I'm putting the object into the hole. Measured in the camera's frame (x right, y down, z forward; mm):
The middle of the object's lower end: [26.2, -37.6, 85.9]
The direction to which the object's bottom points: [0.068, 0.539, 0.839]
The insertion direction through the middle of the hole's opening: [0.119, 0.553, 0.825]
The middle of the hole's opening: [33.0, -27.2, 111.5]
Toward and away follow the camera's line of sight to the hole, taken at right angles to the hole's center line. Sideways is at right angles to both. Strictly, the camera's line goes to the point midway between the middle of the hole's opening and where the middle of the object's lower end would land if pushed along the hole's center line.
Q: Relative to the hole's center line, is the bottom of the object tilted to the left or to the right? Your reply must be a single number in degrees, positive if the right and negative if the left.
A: -3

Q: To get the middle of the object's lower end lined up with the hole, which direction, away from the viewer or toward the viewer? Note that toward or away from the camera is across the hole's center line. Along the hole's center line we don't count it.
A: Away

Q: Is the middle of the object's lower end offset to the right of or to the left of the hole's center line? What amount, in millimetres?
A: Left, 1.9 mm

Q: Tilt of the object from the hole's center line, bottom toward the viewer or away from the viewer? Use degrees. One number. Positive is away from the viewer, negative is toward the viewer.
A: 0
